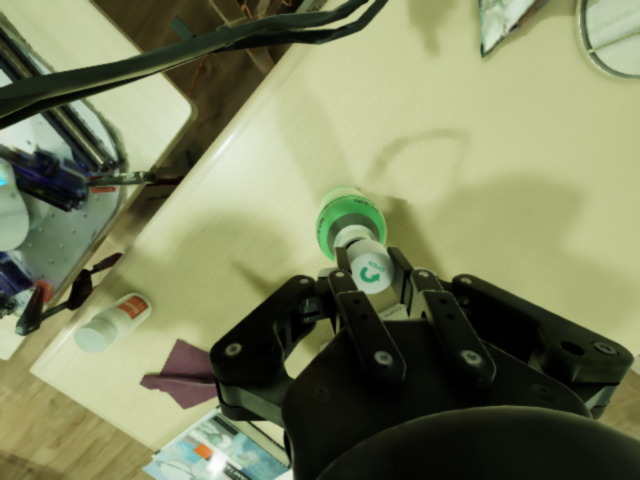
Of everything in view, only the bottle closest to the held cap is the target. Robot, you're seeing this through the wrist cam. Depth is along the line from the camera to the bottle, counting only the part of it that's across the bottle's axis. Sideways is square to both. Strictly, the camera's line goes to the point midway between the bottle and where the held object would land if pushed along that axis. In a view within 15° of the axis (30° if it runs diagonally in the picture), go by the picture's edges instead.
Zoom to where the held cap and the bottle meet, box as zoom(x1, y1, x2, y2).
zoom(310, 210, 410, 310)
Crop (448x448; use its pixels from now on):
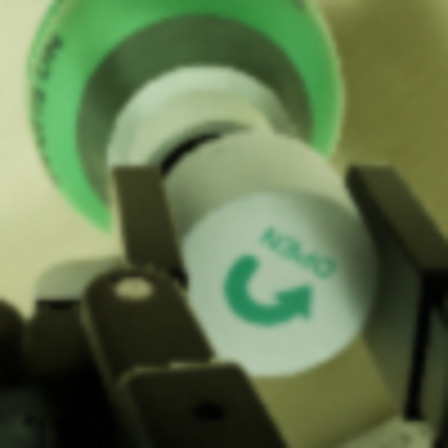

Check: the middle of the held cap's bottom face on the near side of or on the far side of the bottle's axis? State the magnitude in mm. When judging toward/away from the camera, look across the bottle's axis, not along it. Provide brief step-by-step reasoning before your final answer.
Leading end at (248, 223), bottle at (217, 198)
Gap along the axis ≈ 1.3 mm
Pushed straight on, it lands at (247, 220)
Its miss has a component of 31.2 px to the far side
Scale that way ≈ 5.98 px/mm
Offset = 31.2 / 5.98 = 5.2 mm
Final answer: Far side, 5.2 mm
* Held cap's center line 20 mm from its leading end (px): (272, 284)
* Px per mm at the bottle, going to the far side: 6.0
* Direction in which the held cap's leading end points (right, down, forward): [0.01, -0.35, 0.94]
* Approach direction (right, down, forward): [0.03, -0.29, 0.96]
